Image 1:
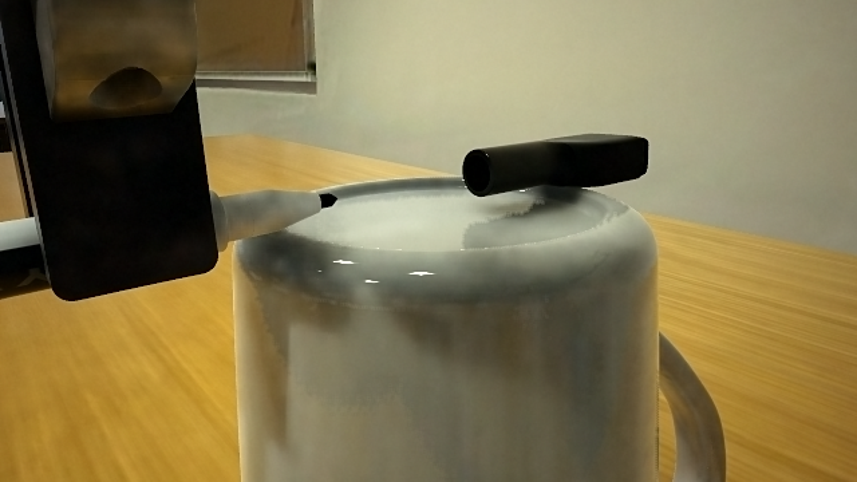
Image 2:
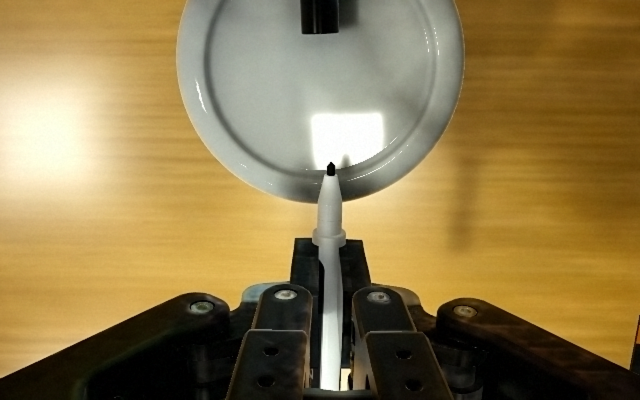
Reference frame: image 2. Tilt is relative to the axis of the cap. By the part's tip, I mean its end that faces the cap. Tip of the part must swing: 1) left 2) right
1
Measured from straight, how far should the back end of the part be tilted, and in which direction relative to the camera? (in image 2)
2°, toward the camera
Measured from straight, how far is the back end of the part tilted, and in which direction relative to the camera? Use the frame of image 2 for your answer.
2°, away from the camera
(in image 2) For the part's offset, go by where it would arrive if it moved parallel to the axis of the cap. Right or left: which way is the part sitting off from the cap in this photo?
right
